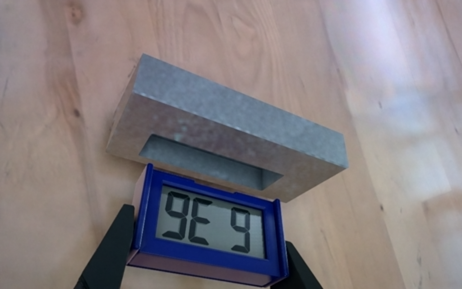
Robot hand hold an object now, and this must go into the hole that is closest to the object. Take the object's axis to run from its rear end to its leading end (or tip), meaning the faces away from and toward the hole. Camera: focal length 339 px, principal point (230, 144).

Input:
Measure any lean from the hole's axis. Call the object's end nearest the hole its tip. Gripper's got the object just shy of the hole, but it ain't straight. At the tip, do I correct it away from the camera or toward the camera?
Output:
Toward
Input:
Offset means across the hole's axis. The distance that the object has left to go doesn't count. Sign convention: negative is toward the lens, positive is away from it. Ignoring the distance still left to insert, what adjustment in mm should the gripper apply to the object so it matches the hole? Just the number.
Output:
-1.7
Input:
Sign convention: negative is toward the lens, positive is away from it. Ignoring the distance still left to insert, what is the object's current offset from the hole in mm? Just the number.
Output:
1.7
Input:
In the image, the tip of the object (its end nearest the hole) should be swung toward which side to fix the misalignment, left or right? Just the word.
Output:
right
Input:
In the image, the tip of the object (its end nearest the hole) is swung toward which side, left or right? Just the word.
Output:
left
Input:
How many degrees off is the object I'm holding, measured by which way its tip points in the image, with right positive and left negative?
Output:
-2°
